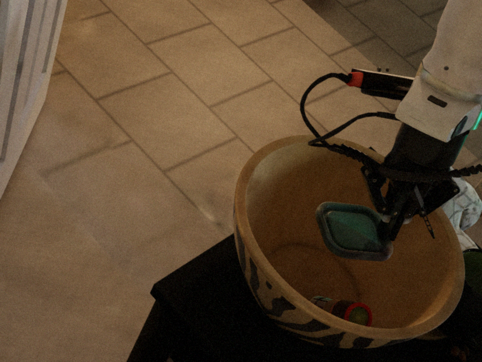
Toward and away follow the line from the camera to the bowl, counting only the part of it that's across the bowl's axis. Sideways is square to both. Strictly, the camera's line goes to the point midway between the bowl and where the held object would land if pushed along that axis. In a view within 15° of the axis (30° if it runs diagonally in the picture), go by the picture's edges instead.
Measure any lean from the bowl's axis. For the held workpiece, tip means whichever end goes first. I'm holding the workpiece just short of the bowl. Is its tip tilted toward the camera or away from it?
Toward the camera.

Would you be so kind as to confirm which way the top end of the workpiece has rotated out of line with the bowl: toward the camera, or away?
Away

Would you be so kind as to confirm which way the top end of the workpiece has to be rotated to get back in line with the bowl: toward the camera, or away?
Toward

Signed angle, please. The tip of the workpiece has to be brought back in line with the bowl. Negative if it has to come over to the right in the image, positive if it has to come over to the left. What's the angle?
5°

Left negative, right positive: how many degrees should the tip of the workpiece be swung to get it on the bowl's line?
-5°

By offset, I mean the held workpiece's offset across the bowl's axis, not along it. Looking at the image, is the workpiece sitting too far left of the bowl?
No

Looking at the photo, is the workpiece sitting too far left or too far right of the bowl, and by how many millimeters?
Too far right, 3 mm
